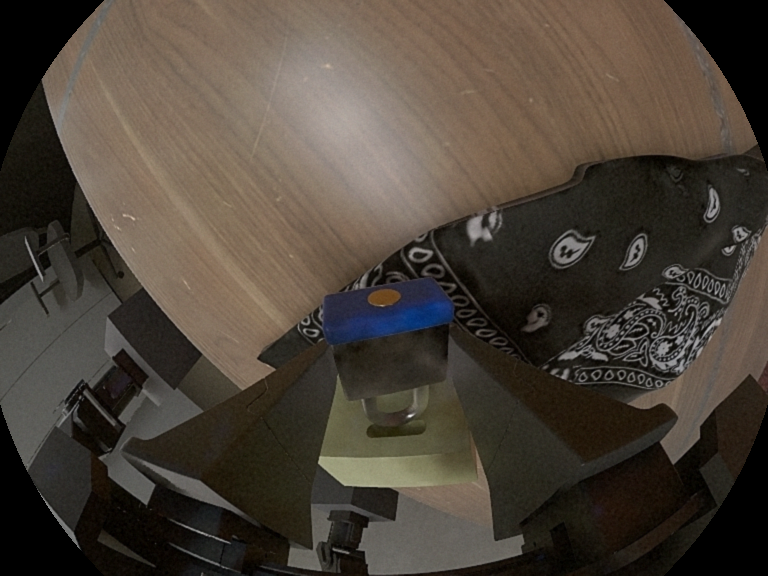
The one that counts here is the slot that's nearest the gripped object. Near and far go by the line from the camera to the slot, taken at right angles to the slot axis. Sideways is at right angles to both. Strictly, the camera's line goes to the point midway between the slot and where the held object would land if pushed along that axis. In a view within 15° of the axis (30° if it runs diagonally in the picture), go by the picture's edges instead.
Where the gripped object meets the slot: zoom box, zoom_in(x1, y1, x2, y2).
zoom_in(250, 270, 460, 480)
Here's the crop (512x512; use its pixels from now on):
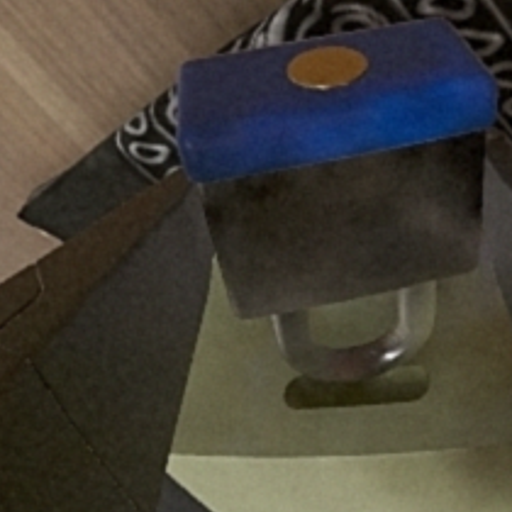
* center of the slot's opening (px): (354, 388)
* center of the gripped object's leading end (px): (361, 372)
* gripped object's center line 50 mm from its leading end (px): (340, 184)
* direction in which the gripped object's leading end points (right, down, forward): [0.10, 0.88, 0.46]
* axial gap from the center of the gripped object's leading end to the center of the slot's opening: 6 mm
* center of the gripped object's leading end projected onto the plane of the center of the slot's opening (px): (369, 386)
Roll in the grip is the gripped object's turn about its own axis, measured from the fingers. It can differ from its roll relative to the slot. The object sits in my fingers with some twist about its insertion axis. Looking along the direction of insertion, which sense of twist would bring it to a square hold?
Clockwise
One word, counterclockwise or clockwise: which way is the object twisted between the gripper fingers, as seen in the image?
counterclockwise
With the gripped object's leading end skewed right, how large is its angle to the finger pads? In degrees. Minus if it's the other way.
-0.1
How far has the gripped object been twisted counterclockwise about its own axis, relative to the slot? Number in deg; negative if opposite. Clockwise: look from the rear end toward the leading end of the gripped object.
18.3
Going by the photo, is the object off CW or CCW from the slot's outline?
It's off 18.3° CCW.
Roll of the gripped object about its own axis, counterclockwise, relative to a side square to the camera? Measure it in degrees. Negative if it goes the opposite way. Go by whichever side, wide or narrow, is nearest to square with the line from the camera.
7.6
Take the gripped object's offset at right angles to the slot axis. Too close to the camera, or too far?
Too close.
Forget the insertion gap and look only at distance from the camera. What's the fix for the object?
Move it away from the camera.
